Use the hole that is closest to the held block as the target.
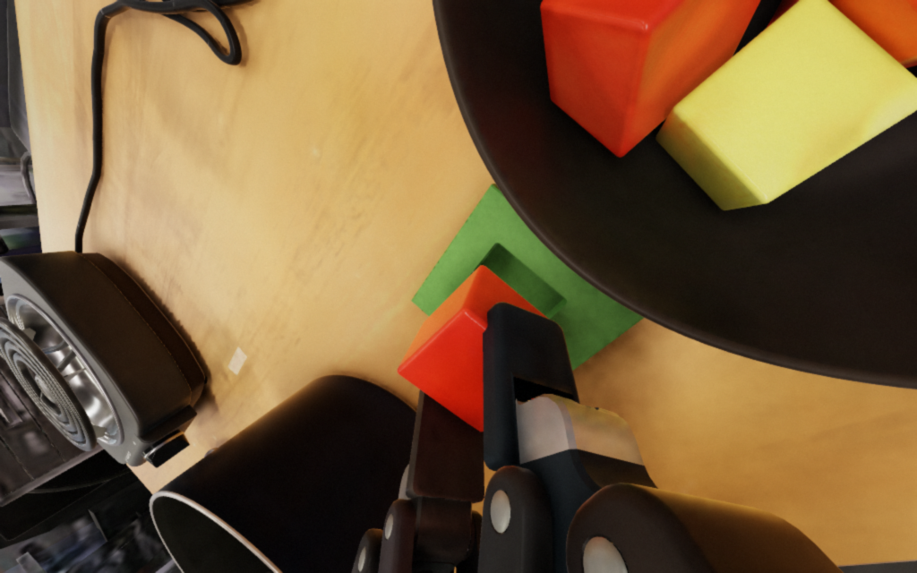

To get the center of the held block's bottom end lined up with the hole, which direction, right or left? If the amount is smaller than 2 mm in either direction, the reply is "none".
none

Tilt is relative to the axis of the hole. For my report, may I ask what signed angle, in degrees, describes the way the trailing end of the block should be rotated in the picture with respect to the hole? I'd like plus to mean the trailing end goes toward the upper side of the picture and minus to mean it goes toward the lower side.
+11°

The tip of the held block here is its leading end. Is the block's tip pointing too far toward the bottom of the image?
No

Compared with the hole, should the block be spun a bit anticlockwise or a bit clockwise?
anticlockwise

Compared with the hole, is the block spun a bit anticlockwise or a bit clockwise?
clockwise

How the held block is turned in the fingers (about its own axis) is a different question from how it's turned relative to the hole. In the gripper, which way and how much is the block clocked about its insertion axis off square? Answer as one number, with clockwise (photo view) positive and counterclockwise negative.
5°

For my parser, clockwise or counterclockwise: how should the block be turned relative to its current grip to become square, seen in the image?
counterclockwise

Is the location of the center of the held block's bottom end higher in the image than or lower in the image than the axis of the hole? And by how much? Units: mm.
0.0 mm
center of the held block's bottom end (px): (488, 325)
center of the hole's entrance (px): (503, 302)
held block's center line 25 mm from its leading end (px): (473, 380)
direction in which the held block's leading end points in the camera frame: [0.25, -0.51, 0.82]

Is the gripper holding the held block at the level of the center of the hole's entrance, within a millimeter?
no
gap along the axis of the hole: 22.3 mm
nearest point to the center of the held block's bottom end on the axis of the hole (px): (487, 325)
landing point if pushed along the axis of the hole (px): (503, 302)
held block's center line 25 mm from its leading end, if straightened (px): (461, 365)
